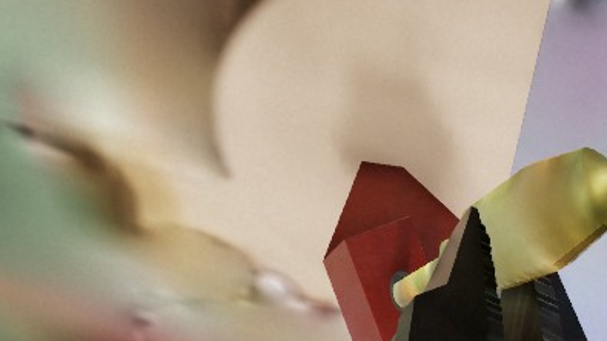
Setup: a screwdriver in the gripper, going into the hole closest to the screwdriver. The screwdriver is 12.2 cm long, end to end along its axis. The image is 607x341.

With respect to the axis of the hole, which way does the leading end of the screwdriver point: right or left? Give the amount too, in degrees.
0.5 degrees left
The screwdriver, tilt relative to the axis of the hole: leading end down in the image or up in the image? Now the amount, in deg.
1.1 degrees down
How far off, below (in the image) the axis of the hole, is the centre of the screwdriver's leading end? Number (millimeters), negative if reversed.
0.9
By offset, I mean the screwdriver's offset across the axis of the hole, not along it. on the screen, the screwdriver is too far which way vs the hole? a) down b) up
a
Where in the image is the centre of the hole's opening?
[405, 292]
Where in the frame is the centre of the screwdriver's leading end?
[399, 295]
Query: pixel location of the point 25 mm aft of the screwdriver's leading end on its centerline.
[423, 283]
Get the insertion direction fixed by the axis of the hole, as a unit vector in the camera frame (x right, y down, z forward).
[-0.33, 0.25, 0.91]
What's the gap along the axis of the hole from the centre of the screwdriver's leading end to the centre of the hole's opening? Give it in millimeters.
Unclear from nearly end-on: roughly 0 to 4 mm. A look from the side would help.
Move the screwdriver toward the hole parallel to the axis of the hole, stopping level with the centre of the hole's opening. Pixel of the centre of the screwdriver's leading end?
[398, 295]
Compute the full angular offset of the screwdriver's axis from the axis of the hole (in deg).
1.2
